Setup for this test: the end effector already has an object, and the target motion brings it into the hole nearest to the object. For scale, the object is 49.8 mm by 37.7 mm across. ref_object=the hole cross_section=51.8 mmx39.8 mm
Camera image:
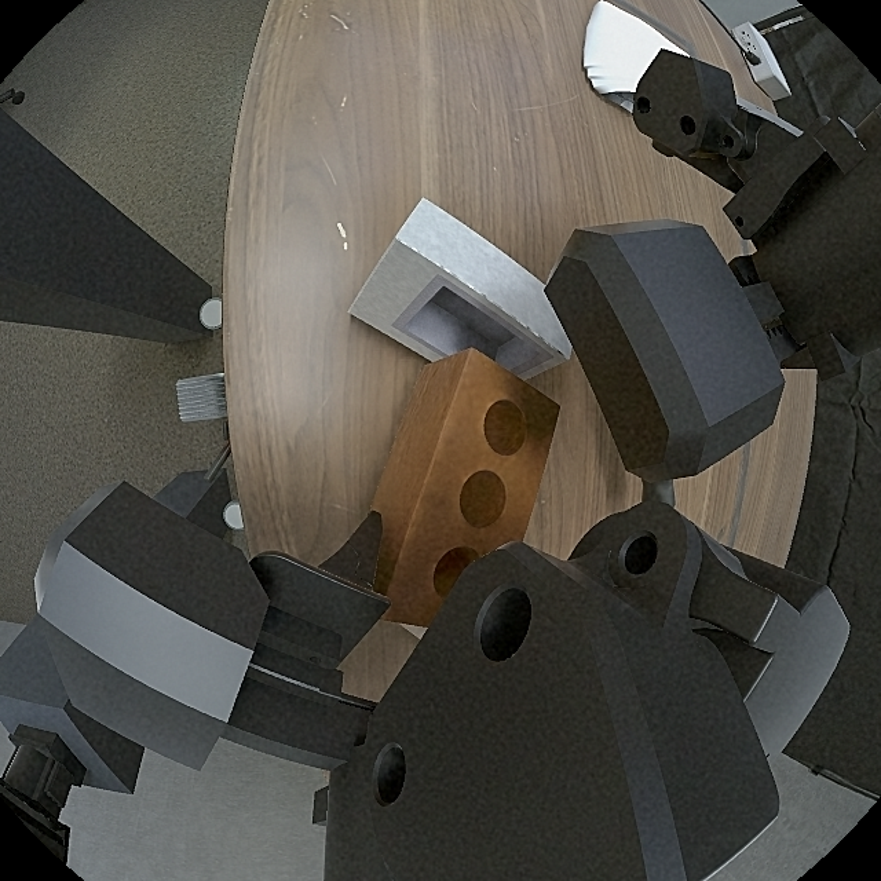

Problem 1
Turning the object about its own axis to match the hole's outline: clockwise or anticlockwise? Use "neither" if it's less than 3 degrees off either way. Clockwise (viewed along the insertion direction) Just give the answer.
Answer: anticlockwise
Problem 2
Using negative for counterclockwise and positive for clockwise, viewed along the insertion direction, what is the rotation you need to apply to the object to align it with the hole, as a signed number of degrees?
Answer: -5°
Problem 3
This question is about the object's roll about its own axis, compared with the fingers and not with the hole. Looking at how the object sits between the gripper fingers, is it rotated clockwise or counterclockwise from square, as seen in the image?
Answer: Clockwise
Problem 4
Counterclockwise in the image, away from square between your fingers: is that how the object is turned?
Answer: No
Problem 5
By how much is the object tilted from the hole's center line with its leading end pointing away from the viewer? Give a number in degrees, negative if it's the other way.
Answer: -9
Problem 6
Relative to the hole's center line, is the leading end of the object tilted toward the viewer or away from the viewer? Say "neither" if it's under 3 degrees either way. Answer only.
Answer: toward
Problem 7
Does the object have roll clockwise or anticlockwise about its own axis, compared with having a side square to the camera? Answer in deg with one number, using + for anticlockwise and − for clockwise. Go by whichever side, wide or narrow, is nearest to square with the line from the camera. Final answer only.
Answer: -33
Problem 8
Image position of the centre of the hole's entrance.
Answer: (469, 339)
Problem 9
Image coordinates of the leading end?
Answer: (491, 384)
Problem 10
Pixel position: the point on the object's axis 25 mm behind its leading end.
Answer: (473, 439)
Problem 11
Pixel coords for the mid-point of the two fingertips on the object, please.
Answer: (426, 547)
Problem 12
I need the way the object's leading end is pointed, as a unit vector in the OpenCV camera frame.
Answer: [0.32, -0.92, 0.21]
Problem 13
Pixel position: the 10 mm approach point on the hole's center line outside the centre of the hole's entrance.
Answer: (462, 356)
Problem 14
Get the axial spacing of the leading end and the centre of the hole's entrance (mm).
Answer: 19.5 mm
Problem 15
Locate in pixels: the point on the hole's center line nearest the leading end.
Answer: (456, 373)
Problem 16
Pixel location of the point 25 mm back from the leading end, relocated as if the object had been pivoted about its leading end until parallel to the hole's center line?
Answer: (474, 436)
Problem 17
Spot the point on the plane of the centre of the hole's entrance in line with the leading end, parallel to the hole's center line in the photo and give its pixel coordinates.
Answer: (502, 349)
